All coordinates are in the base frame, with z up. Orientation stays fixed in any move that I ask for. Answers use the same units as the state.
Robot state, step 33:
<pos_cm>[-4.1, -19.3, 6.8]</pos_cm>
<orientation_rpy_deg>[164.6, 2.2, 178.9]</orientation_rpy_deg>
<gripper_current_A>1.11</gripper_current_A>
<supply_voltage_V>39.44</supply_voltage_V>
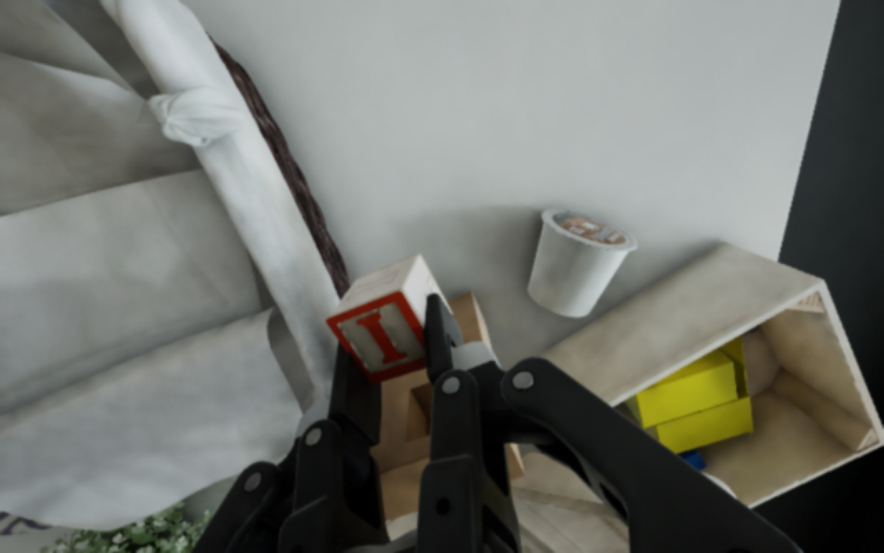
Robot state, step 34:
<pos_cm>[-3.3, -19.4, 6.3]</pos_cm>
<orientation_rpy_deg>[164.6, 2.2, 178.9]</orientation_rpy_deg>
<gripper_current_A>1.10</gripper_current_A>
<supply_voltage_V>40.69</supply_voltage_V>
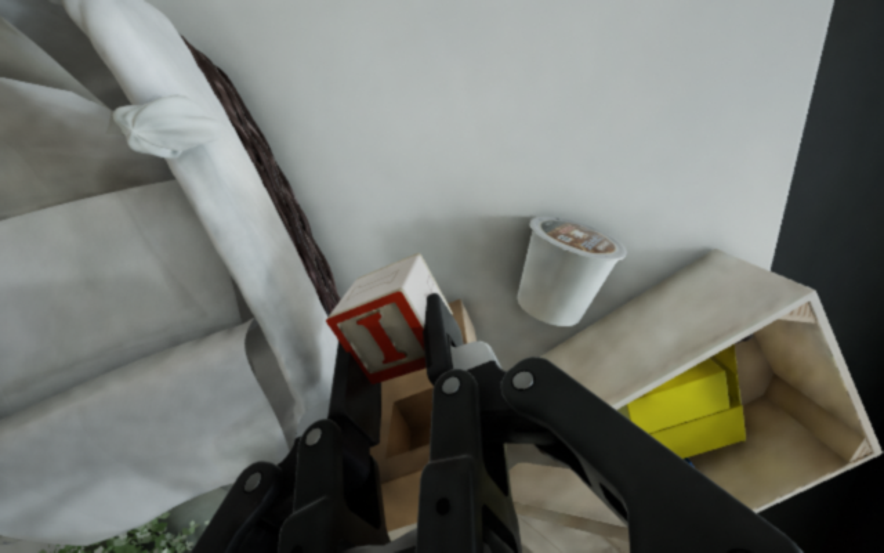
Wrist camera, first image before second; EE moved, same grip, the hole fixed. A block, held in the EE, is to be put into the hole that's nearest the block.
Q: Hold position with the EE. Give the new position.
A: [-3.3, -19.4, 6.3]
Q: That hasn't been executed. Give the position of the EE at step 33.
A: [-4.1, -19.3, 6.8]
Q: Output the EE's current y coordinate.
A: -19.4
